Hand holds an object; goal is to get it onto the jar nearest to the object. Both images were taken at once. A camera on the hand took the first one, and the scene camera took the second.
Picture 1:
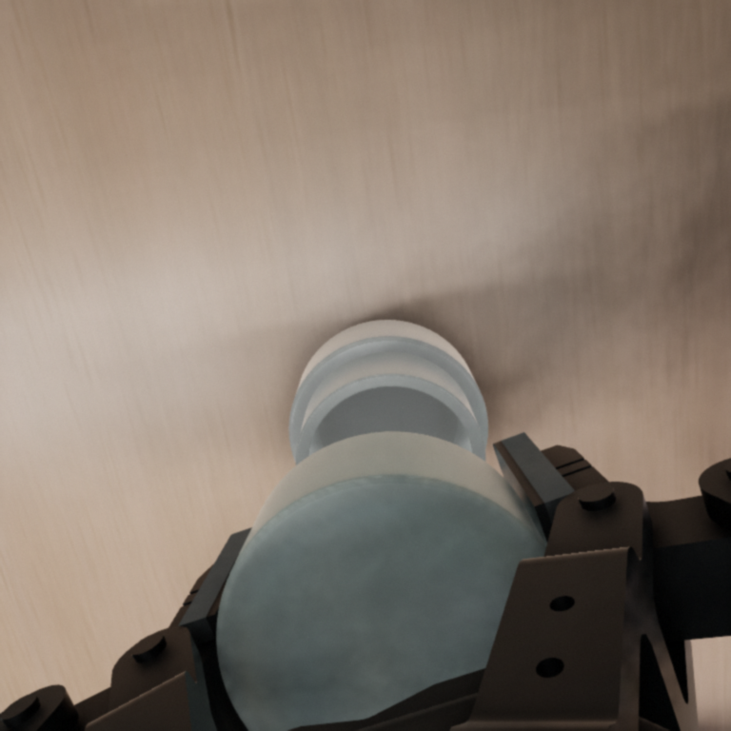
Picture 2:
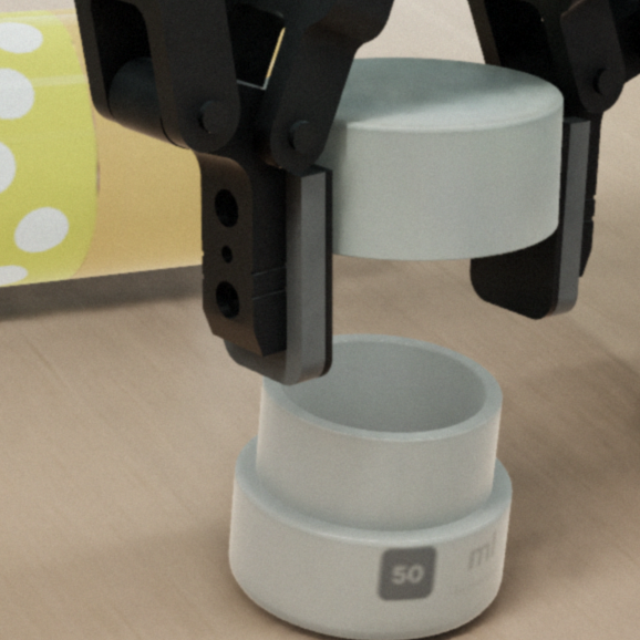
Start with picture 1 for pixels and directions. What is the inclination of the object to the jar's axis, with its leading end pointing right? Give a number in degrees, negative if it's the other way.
1
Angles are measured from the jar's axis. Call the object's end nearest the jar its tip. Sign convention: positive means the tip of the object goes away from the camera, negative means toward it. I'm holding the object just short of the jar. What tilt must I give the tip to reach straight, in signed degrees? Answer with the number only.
-7
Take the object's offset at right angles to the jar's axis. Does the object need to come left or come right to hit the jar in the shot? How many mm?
Right, 0.8 mm
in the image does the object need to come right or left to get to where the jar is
right
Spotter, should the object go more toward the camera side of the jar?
Yes
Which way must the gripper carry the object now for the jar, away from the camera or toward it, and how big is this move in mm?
Toward the camera, 4.8 mm.
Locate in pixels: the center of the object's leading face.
[393, 572]
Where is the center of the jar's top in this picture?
[390, 464]
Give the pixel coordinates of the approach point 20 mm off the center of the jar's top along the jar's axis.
[393, 507]
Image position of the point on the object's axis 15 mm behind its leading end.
[393, 618]
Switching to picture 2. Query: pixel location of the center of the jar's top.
[382, 383]
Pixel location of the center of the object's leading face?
[406, 216]
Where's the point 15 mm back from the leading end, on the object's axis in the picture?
[408, 134]
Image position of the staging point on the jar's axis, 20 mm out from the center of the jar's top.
[392, 283]
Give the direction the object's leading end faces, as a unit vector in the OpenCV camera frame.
[-0.02, 0.96, 0.27]
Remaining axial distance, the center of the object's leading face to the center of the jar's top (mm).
35.0 mm
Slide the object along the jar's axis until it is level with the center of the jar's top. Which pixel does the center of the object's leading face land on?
[389, 395]
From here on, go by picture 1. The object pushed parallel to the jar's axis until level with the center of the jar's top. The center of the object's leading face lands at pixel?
[388, 483]
